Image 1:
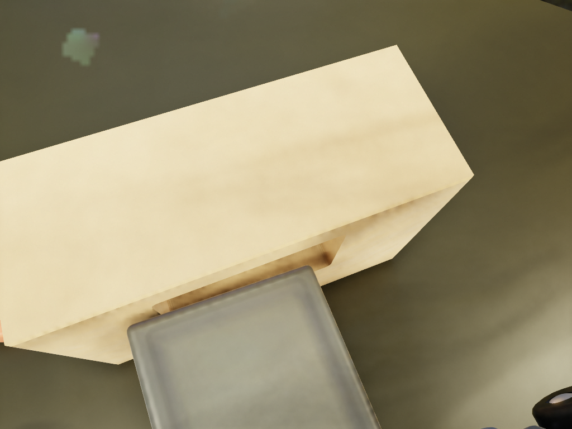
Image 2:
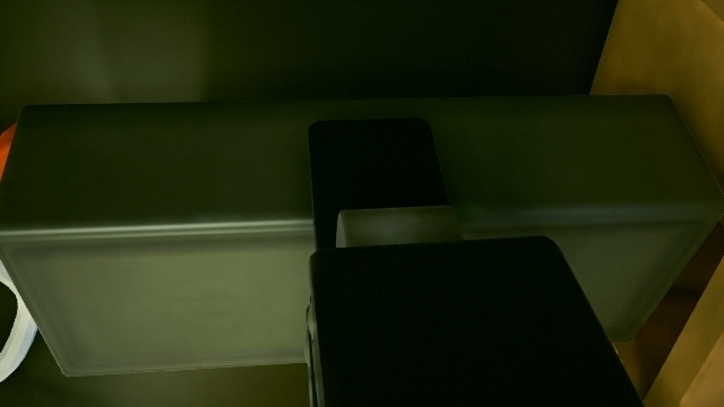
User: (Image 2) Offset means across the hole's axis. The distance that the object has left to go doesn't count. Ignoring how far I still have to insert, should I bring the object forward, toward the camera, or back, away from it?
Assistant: I should bring it back.
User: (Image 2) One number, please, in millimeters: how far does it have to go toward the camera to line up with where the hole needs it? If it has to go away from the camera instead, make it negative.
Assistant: -5 mm
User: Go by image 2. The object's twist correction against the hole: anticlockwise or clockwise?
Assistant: The twist correction is anticlockwise.
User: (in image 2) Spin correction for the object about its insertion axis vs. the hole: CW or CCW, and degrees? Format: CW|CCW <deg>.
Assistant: CCW 9
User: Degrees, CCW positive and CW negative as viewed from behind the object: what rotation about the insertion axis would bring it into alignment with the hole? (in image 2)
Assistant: 9°
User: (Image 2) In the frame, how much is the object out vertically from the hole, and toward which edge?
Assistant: 10 mm, toward the top edge
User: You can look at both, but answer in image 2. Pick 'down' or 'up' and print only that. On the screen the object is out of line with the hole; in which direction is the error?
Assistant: up
